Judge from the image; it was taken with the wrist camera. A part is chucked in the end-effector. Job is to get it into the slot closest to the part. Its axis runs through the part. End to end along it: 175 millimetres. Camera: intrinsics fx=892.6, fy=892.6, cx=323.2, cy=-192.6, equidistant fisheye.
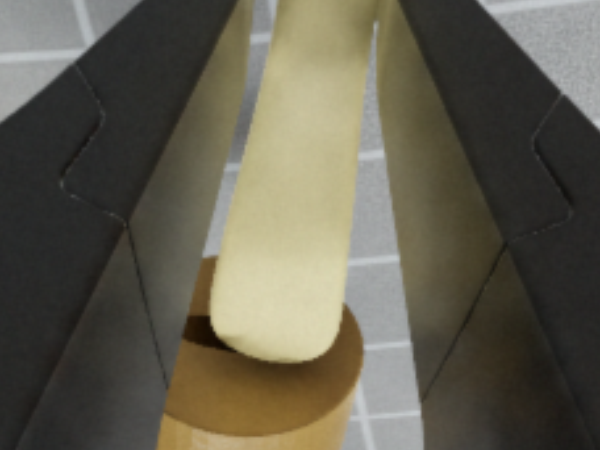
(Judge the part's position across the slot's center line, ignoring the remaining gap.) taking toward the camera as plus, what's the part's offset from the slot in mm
+6.1 mm

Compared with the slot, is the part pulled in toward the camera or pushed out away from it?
Pulled in

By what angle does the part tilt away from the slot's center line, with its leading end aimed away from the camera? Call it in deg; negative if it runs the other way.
8

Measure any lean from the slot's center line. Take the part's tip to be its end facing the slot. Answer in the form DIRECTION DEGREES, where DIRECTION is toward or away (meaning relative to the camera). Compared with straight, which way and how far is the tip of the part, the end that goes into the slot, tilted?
away 8
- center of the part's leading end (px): (268, 355)
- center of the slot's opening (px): (240, 336)
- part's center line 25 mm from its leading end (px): (280, 279)
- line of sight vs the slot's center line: 40°
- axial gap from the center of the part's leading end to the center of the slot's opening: 2.7 mm
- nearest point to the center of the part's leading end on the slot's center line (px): (241, 327)
